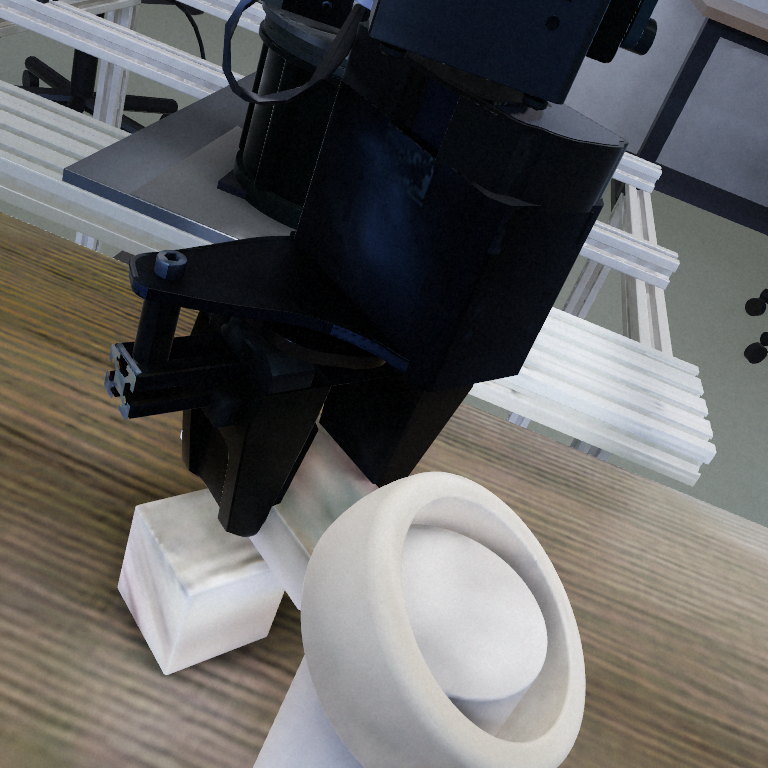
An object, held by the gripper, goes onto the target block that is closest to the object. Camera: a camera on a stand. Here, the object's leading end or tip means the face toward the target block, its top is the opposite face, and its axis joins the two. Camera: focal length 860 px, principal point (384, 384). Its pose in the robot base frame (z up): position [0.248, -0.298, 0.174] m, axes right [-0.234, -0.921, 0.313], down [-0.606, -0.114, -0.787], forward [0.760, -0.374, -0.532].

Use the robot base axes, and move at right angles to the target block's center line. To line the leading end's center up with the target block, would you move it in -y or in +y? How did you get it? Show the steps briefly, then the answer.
Move right ≈ -13.1 mm, along [-0.34, -0.94, 0.00]
Move away from the camera ≈ -15.2 mm, along [0.94, -0.34, 0.00]
y: -13.1 × -0.94 + -15.2 × -0.34 = 17.5 mm
=> +y

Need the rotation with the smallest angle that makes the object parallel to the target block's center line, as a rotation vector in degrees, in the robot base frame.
[0, 0, 0]

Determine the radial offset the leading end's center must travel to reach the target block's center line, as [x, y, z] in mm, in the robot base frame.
[-9.9, 17.5, 0.0]

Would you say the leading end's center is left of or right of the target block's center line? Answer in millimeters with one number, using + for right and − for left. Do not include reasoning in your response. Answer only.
13.1

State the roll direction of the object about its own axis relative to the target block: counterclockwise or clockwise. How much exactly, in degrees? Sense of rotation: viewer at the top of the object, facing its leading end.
0°

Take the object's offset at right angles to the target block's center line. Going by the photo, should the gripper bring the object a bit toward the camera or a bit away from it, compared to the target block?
A bit toward the camera, 15.2 mm.

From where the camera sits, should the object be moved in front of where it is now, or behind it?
in front

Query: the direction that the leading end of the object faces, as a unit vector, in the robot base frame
[0.00, 0.01, -1.00]

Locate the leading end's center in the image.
(284, 504)

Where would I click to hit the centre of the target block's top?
(217, 531)

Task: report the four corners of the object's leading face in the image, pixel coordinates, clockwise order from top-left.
(178, 437), (273, 420), (397, 577), (298, 612)

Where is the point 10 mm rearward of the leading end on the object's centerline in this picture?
(295, 475)

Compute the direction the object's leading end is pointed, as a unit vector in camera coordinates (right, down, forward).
[-0.32, 0.78, 0.53]

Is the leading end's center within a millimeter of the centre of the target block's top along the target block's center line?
Yes

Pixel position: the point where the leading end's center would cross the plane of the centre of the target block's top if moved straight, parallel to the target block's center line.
(284, 505)
